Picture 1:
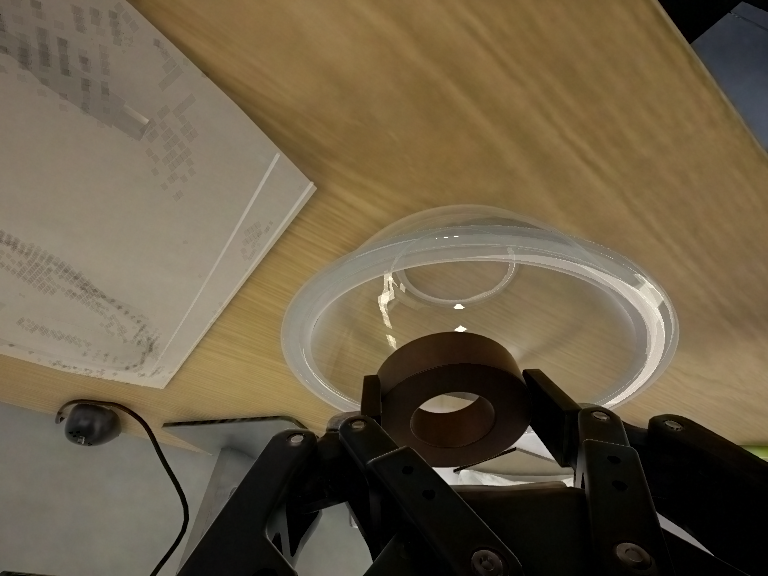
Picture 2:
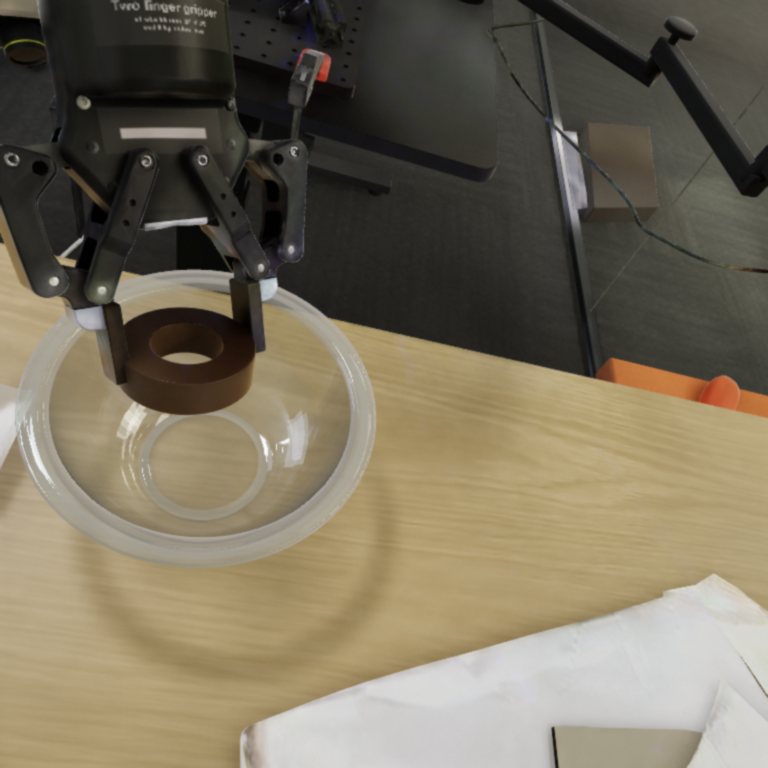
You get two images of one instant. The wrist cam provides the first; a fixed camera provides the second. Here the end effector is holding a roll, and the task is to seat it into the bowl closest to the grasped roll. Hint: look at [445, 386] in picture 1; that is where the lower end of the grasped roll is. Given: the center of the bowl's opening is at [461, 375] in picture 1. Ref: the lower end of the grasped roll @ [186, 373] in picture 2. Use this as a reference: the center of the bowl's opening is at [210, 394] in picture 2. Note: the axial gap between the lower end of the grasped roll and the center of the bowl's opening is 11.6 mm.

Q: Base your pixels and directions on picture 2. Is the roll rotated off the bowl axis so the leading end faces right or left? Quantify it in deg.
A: 1 degree right
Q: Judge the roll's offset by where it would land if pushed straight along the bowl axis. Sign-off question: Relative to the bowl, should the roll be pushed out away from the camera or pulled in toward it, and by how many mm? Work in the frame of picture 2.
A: In toward the camera, 4.5 mm
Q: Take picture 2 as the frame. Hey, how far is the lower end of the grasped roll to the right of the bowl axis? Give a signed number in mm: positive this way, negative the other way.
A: -12.3
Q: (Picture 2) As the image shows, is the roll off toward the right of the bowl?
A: No
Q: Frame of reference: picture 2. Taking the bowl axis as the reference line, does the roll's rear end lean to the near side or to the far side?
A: Far side
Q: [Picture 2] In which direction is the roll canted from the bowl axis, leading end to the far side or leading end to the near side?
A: Near side
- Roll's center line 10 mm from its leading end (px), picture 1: [449, 404]
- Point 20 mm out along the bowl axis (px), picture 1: [463, 414]
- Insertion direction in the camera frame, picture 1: [0.09, -0.75, 0.65]
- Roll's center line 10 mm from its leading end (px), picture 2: [187, 357]
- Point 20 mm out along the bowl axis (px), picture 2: [212, 372]
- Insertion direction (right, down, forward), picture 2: [-0.26, 0.56, 0.79]
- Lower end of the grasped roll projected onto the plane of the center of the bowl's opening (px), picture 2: [186, 386]
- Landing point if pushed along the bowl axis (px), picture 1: [444, 364]
